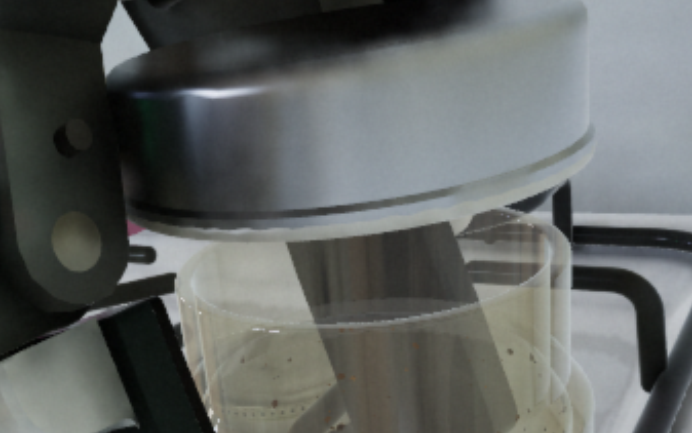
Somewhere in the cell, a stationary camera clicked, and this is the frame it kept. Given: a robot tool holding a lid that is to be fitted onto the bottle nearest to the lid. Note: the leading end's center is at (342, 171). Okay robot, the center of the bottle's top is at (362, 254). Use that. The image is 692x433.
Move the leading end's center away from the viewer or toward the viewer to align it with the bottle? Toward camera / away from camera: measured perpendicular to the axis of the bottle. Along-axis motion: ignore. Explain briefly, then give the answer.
Leading end at (342, 171), bottle at (362, 254)
Gap along the axis ≈ 8.4 mm
Pushed straight on, it lands at (349, 250)
Its miss has a component of 4.9 px away from the viewer
Scale that way ≈ 3.12 px/mm
Offset = 4.9 / 3.12 = 1.6 mm
Answer: toward

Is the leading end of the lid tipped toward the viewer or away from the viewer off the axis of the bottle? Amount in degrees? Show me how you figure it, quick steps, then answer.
Leading end at (342, 171)
10 mm back along its center line: (333, 70)
If it were straight, that would be at (334, 70)
The difference has a component of 0.2 px away from the viewer
At about 1.57 px/mm, that's 0.2 / 1.57 = 0.1 mm
Its upper end leans asin(0.1 / 10) = 1° that way, so its leading end points toward the viewer
Answer: toward, 1°

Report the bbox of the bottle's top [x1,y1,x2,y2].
[174, 198, 573, 331]

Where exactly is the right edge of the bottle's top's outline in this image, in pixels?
(569, 234)

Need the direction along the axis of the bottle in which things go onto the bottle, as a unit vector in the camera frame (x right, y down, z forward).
[0.17, 0.91, 0.38]

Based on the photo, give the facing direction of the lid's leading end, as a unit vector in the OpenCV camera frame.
[0.17, 0.92, 0.36]

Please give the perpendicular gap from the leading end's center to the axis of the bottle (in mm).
2.0 mm
